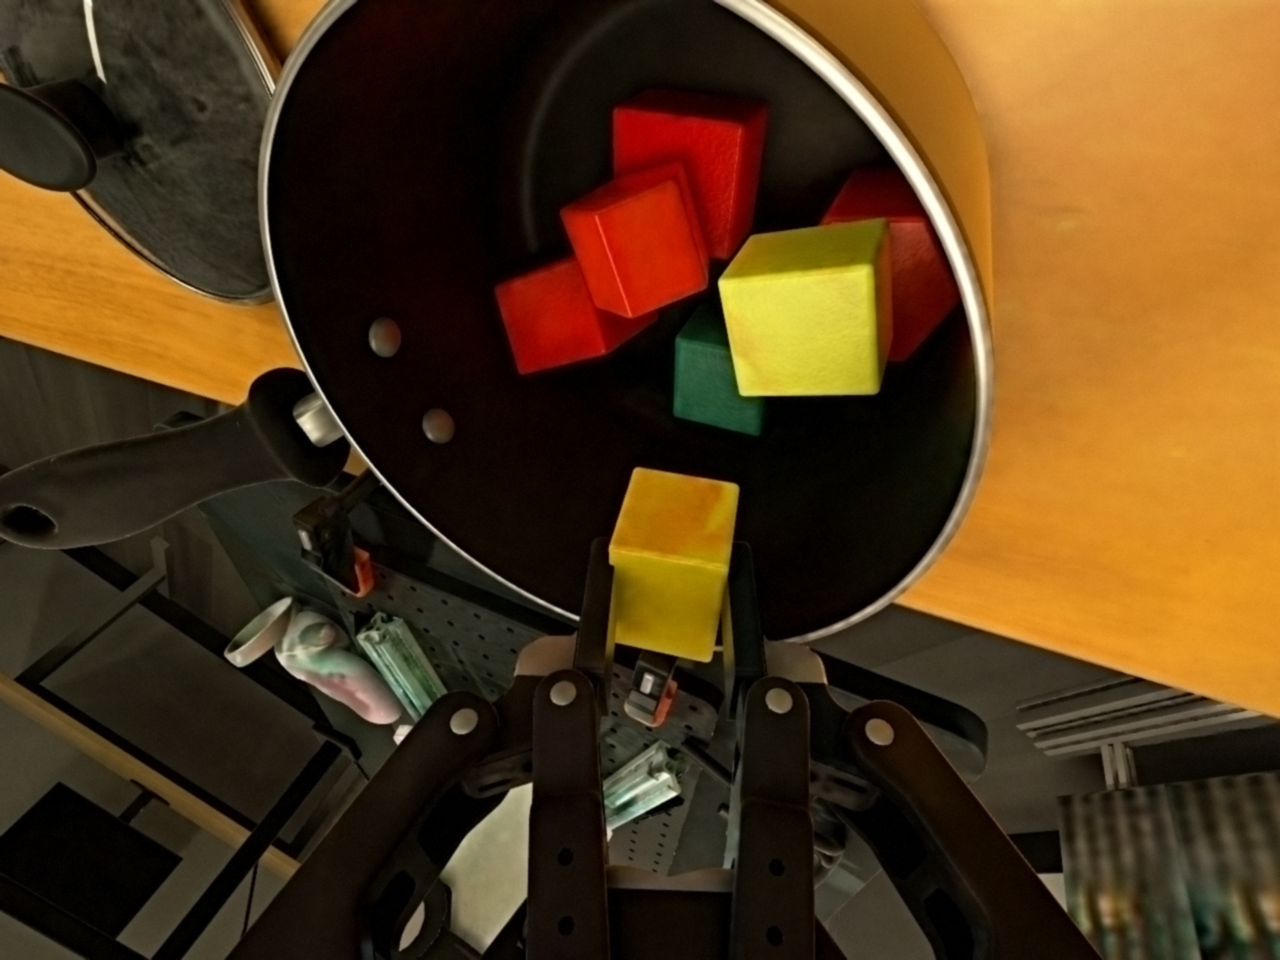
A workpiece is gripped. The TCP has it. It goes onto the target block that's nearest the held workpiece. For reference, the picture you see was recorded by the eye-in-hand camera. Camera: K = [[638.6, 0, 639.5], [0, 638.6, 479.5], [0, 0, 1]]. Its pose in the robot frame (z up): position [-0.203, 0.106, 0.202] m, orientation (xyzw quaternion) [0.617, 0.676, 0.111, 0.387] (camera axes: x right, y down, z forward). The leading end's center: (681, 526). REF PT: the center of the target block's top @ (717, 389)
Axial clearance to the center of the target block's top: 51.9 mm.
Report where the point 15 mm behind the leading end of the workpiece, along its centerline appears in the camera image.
(672, 566)

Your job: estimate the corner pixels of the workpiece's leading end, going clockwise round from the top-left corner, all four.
(634, 464), (740, 481), (722, 580), (631, 563)

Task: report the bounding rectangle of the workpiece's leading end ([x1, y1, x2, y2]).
[631, 464, 740, 580]

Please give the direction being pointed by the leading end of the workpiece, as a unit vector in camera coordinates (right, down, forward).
[0.20, -0.66, 0.72]

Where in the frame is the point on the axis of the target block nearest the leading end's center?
(659, 490)

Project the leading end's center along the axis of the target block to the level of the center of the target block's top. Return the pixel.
(734, 421)

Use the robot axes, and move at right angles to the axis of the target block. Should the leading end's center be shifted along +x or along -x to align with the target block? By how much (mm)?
12 mm -x

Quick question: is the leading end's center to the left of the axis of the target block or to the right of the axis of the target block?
Right

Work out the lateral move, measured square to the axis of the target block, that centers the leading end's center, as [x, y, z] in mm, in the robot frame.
[-11.7, -6.0, 0.0]

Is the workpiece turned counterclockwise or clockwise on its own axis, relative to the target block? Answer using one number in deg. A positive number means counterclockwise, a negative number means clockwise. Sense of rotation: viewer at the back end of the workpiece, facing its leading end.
-2.1

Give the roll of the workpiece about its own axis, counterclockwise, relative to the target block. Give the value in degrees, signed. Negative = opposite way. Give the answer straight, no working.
-2.1

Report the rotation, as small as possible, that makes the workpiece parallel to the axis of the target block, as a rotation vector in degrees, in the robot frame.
[11, 0, 0]

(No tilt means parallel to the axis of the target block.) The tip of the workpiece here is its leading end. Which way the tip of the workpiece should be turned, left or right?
It should be turned to the right.

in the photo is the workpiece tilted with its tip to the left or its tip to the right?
left

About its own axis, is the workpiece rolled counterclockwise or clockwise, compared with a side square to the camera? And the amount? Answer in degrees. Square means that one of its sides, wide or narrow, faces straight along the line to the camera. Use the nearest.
4.3° counterclockwise

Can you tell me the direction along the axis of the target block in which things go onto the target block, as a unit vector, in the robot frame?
[0.00, 0.00, -1.00]

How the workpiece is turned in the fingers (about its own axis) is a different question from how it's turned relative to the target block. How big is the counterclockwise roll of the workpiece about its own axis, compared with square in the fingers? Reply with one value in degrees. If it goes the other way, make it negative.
-1.7

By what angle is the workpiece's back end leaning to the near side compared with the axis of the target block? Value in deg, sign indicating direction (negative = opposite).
3.7

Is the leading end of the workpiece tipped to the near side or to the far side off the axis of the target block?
Far side

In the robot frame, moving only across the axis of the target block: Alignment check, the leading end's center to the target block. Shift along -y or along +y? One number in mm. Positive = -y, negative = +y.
6

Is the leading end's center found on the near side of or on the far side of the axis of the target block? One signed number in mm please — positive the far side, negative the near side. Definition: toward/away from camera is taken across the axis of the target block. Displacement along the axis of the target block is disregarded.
9
